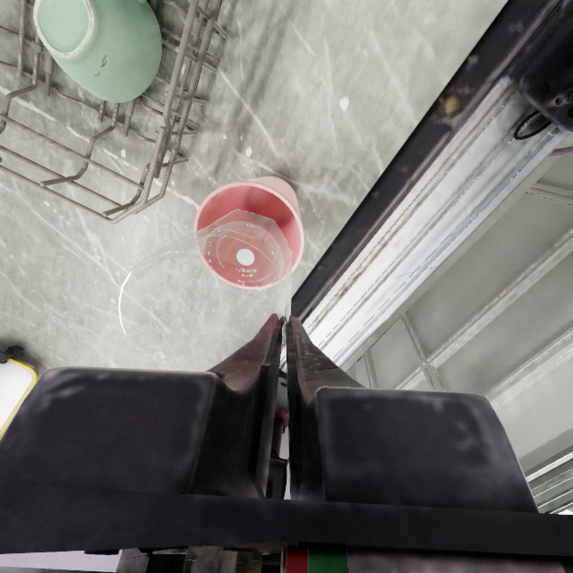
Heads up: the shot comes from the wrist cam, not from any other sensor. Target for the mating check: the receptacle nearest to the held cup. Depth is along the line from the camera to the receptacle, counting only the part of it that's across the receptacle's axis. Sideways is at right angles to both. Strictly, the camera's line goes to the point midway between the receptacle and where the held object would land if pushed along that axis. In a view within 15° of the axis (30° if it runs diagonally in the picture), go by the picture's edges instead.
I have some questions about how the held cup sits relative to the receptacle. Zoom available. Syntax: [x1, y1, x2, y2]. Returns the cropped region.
[130, 120, 380, 370]
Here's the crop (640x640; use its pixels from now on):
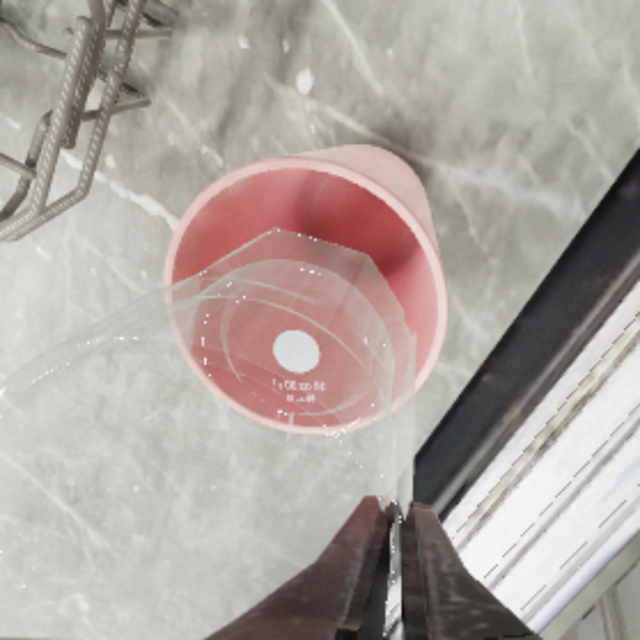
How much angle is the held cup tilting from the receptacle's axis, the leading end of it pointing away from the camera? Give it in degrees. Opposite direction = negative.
-4
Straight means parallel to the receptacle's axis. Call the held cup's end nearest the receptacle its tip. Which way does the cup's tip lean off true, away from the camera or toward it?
Toward
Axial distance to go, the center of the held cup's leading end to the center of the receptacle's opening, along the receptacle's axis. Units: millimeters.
21.1 mm
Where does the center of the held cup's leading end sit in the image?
(301, 342)
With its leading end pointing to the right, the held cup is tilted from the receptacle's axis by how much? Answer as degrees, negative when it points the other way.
0
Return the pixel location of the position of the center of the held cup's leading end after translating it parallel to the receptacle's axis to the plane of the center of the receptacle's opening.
(316, 317)
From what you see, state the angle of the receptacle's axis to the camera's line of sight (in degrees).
23
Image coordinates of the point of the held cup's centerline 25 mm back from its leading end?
(278, 382)
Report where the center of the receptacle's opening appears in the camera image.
(303, 308)
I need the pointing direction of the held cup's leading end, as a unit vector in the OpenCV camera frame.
[0.13, -0.51, 0.85]
